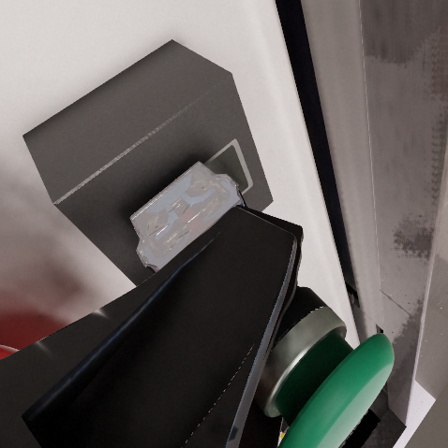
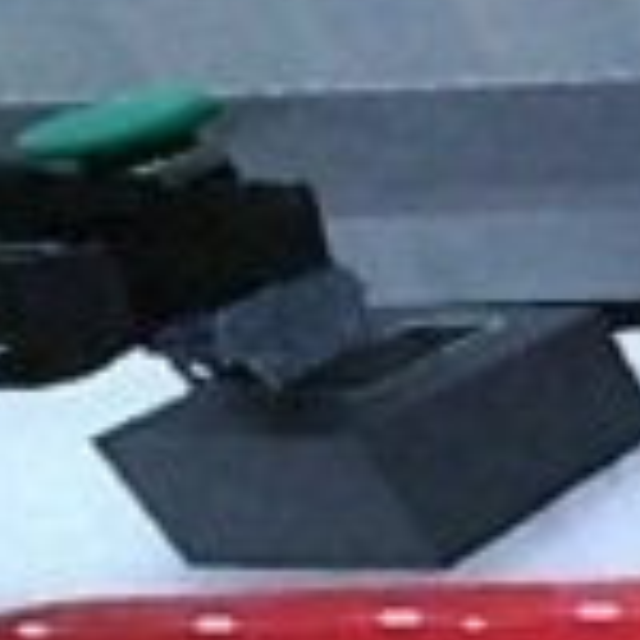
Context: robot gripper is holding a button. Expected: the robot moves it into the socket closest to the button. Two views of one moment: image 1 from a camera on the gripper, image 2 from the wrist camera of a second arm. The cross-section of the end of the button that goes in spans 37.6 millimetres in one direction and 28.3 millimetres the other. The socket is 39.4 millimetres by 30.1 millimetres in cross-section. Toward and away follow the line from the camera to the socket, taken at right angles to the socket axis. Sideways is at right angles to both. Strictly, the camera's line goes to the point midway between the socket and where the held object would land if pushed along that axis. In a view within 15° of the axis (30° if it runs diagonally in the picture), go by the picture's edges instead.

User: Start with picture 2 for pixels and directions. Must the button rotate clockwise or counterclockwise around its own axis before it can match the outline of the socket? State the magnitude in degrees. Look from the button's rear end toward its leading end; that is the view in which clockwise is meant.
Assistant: clockwise, 2 degrees
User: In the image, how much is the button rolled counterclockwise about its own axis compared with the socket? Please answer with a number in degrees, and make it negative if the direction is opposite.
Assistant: +2
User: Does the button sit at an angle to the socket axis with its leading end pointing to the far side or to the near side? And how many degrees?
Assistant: far side, 1 degree
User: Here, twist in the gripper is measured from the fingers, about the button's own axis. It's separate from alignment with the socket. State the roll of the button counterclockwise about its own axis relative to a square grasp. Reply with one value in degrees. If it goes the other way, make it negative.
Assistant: +6
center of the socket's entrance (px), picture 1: (206, 196)
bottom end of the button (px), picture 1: (179, 208)
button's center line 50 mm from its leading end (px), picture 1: (273, 325)
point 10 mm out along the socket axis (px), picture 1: (220, 210)
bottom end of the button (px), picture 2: (288, 359)
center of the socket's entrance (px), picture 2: (387, 356)
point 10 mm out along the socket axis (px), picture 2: (367, 326)
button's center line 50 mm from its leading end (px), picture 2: (173, 199)
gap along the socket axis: 6.7 mm
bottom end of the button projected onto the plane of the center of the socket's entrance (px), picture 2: (302, 379)
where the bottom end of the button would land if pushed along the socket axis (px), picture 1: (170, 197)
